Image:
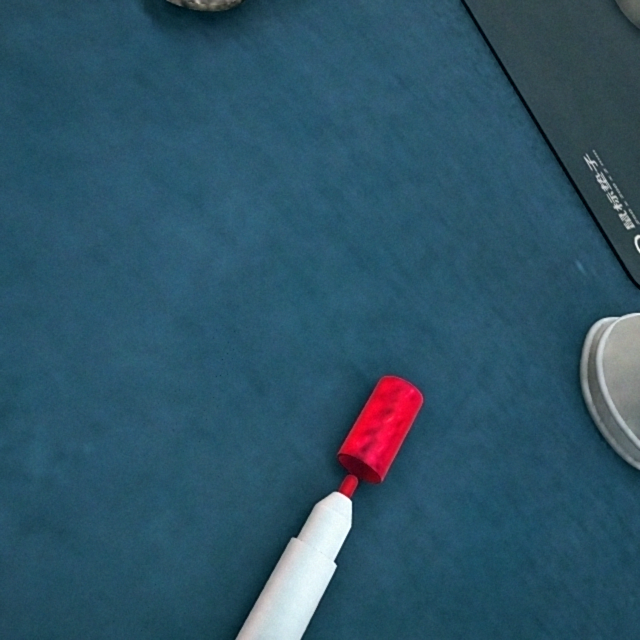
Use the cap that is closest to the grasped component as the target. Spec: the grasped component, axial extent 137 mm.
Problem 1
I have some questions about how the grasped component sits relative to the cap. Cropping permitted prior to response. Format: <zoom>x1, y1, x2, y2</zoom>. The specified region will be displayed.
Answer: <zoom>300, 420, 470, 590</zoom>
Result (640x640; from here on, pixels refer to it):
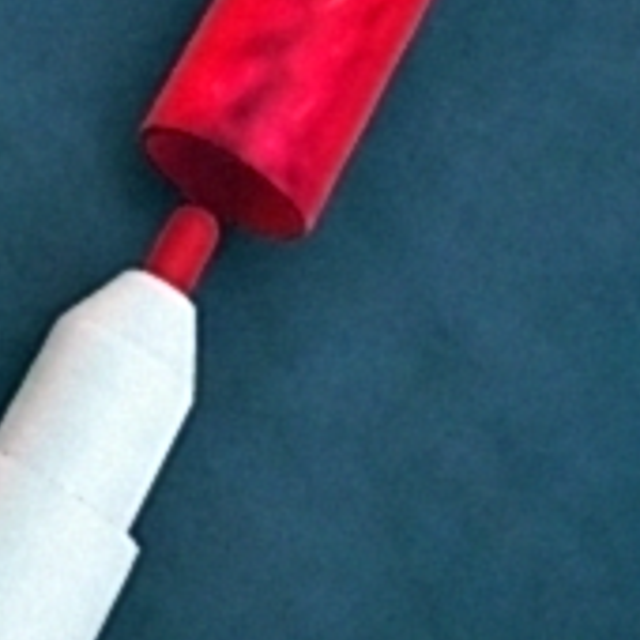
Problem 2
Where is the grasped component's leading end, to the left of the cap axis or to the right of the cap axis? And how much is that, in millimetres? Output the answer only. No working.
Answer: Left, 0.3 mm
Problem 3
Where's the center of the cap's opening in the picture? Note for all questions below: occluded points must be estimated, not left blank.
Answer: (220, 186)
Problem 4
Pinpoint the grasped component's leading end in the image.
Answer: (202, 212)
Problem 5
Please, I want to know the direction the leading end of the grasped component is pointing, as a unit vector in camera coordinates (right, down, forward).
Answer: [0.49, -0.72, 0.49]
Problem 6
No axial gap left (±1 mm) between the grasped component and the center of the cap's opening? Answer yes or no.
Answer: No
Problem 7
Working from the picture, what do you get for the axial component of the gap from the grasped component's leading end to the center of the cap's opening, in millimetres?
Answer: 2.8 mm
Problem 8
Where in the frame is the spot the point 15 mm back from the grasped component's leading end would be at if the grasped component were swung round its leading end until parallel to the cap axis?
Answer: (109, 382)
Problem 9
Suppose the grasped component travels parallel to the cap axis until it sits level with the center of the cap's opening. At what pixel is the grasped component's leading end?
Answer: (218, 182)
